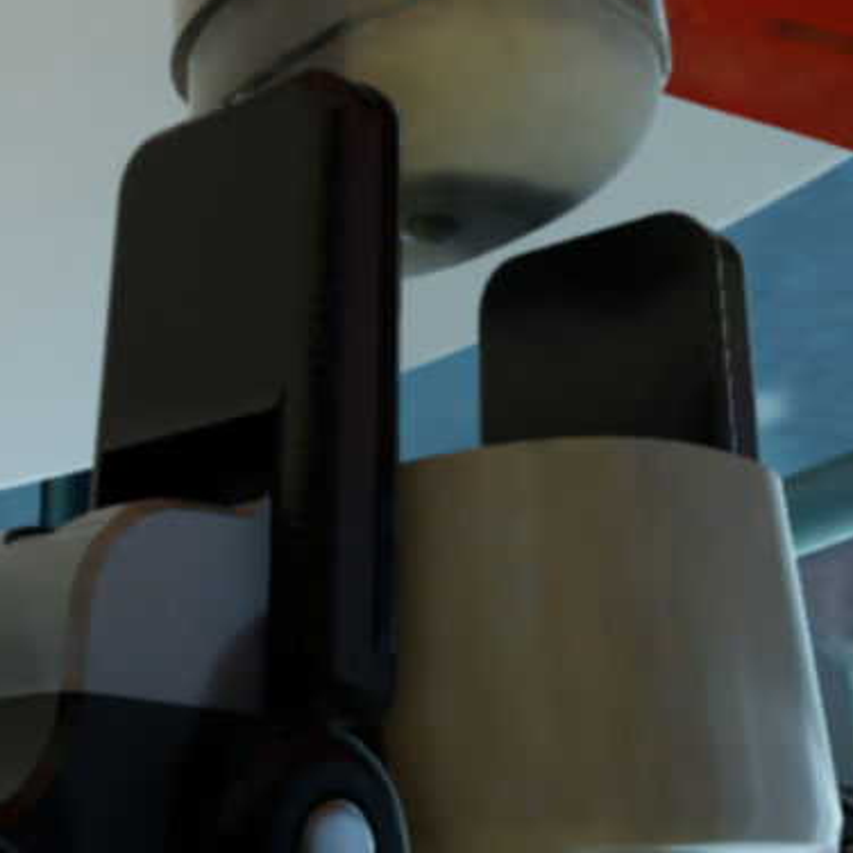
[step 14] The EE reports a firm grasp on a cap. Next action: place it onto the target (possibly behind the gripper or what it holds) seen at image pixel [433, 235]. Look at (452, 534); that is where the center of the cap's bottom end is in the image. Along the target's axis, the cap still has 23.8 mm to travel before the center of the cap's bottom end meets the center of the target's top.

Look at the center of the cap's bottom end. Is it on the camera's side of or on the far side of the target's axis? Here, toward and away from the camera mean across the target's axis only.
camera's side
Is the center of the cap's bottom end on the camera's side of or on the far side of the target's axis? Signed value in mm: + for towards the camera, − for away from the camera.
3.7
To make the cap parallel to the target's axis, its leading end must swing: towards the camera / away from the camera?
away
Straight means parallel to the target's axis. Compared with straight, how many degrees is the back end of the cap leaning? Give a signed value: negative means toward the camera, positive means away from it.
+5°
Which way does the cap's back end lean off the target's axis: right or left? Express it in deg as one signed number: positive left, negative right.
0
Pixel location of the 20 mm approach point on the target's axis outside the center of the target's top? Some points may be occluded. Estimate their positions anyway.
(457, 497)
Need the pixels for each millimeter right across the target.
13.4
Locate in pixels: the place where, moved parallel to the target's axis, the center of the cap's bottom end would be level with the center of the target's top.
(423, 213)
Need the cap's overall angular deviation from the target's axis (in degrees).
5
